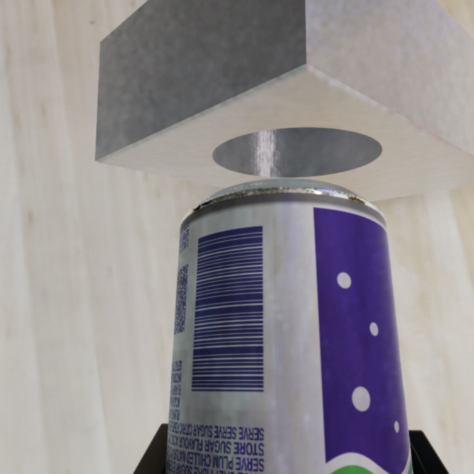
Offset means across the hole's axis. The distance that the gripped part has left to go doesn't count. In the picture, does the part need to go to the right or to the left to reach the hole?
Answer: It needs to go to the right.
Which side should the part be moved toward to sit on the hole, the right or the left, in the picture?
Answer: right
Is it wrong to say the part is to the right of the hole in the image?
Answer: Yes
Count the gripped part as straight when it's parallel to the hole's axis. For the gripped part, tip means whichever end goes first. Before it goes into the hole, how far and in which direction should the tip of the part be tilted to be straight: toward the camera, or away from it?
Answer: 12° toward the camera
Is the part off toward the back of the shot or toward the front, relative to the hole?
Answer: Toward the front
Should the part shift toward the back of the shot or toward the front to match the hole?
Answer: Toward the back
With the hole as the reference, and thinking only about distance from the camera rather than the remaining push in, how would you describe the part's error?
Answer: Closer to the camera than the target
